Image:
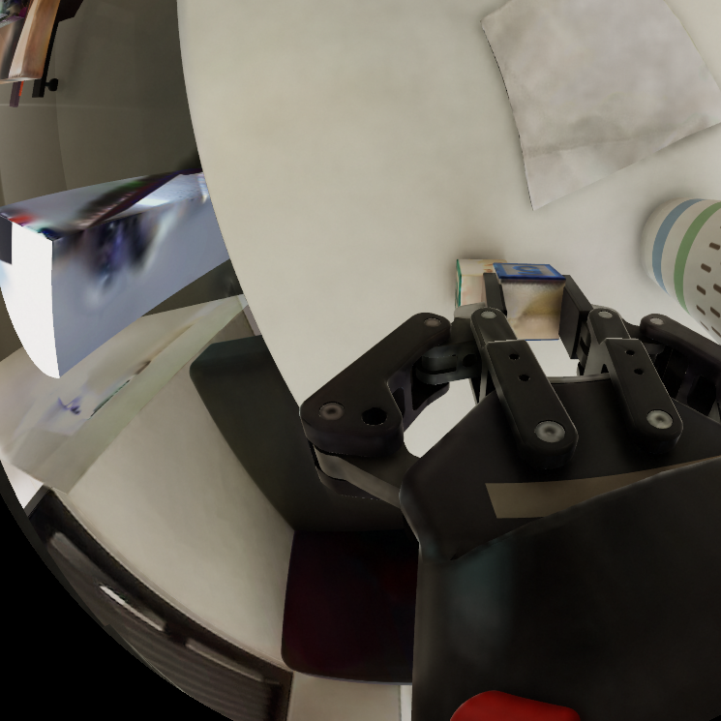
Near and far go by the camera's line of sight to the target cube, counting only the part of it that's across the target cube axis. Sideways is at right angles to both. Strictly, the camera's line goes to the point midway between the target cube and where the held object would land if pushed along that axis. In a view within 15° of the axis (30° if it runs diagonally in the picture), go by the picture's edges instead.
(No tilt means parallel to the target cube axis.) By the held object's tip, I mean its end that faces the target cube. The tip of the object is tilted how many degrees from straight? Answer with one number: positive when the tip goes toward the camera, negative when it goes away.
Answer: -7°

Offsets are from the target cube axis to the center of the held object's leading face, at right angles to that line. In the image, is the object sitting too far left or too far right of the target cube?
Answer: Right

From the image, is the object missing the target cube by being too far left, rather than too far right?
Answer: No
